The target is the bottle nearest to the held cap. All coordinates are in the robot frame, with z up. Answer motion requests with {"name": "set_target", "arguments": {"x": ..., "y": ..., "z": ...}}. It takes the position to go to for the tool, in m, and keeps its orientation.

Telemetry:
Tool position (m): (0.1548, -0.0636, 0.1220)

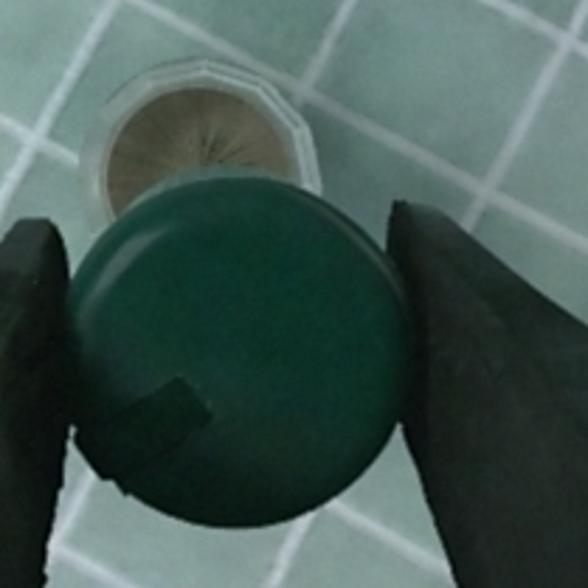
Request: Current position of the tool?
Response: (0.1548, -0.0636, 0.1220)
